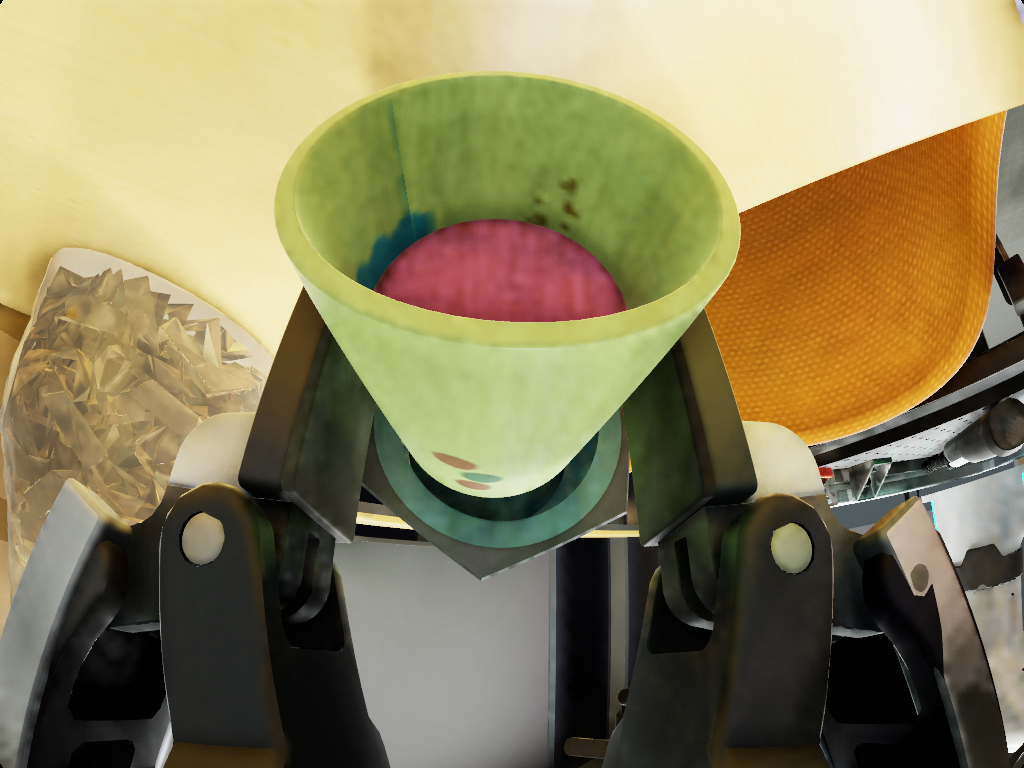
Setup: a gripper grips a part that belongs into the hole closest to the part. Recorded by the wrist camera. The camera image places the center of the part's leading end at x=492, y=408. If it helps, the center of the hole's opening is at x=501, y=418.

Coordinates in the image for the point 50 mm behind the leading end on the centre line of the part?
x=509, y=195
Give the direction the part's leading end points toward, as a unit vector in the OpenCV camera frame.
[-0.07, 0.48, 0.87]
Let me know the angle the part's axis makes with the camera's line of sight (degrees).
26 degrees
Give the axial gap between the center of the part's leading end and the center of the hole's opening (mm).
2.7 mm
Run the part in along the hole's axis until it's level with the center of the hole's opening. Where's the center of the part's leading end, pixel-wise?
x=490, y=413
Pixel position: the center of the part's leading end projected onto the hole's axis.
x=503, y=414
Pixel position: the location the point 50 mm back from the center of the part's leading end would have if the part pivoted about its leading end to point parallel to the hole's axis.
x=550, y=240
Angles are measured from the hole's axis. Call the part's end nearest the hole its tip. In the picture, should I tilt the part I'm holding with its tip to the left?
Yes
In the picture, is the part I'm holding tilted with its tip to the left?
No
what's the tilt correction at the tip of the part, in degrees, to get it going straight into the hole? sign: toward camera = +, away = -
-5°
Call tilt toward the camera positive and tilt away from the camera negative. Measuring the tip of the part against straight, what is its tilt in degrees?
+5°
